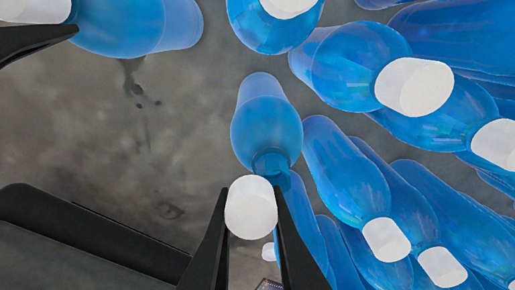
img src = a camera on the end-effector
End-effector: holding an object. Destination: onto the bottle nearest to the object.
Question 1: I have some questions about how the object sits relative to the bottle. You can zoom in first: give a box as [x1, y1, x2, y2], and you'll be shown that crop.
[160, 120, 300, 260]
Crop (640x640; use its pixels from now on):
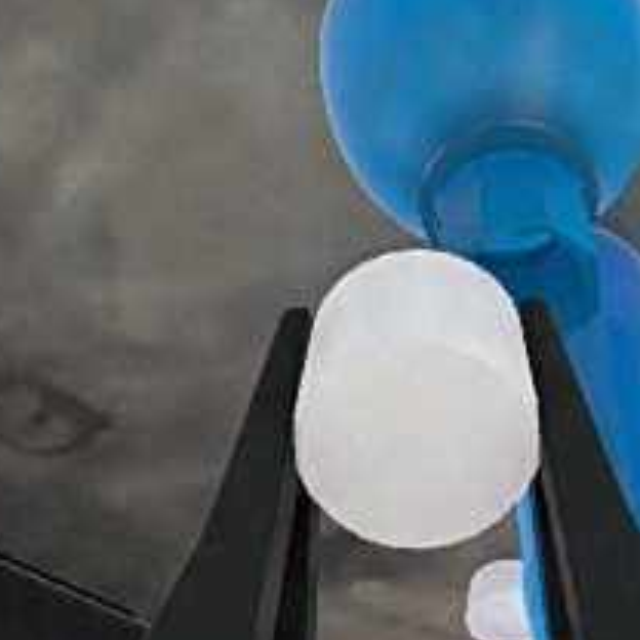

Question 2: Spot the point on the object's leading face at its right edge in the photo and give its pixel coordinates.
(523, 338)

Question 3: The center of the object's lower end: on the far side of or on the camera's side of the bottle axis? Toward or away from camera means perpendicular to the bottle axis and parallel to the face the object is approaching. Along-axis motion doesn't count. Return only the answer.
far side

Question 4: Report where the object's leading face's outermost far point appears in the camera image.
(426, 440)

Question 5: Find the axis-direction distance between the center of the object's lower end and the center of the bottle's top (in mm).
9.5 mm

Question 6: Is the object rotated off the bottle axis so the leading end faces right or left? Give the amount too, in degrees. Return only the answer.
left, 1°

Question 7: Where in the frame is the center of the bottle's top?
(522, 292)

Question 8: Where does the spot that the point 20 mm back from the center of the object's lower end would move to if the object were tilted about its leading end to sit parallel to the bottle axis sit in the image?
(417, 456)

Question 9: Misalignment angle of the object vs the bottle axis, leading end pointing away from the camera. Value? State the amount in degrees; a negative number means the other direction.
12

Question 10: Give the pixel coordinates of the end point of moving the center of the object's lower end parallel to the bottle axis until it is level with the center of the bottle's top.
(417, 305)

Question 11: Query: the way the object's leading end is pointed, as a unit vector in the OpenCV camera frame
[-0.03, -0.27, 0.96]

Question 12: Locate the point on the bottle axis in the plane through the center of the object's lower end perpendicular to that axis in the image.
(529, 334)

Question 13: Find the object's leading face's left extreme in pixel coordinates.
(311, 357)

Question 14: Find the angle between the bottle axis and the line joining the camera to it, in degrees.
39°

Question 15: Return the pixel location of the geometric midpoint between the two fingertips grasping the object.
(416, 316)

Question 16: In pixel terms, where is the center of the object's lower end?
(417, 347)
